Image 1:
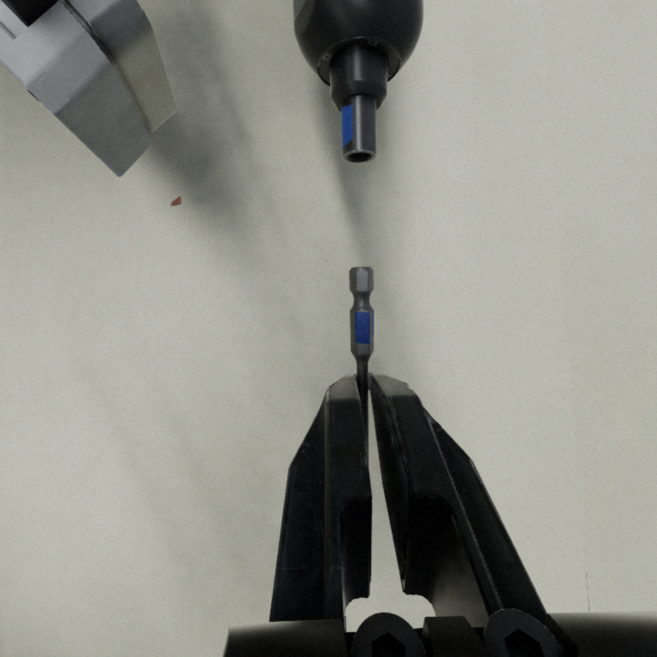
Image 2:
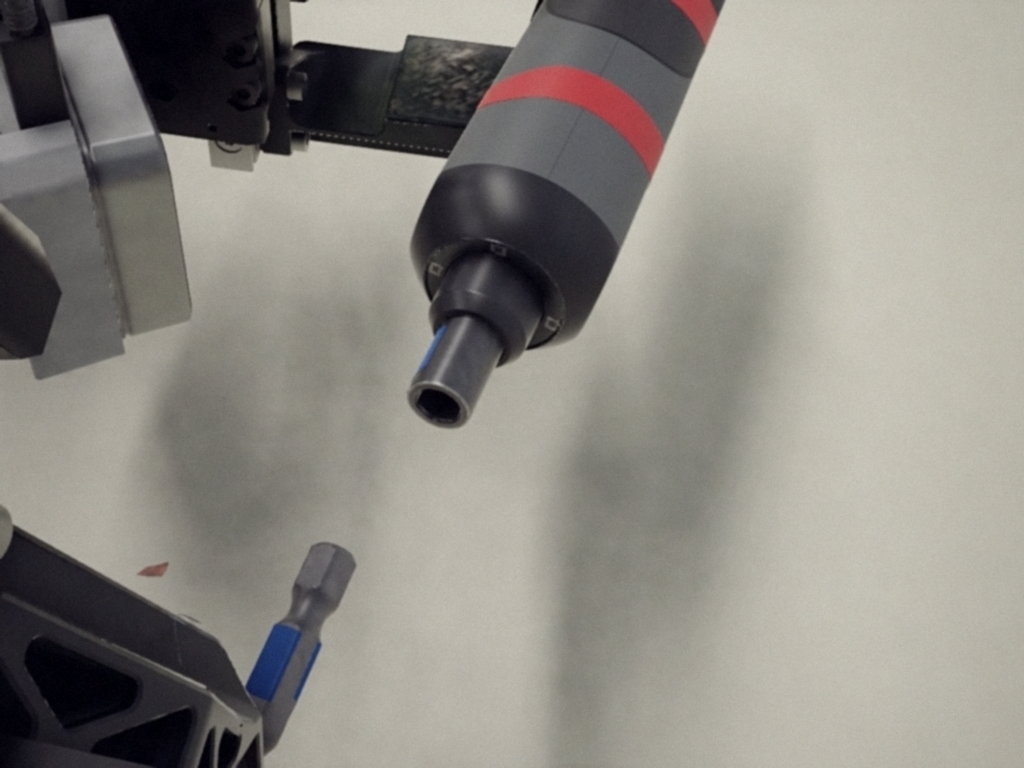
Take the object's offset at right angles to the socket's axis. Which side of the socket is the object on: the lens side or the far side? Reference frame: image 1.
the lens side

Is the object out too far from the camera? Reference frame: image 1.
No

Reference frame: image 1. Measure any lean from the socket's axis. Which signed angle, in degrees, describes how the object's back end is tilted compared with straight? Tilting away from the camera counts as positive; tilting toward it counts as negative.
+4°

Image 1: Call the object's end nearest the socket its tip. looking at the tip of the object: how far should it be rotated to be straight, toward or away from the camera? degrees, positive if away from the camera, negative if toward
+4°
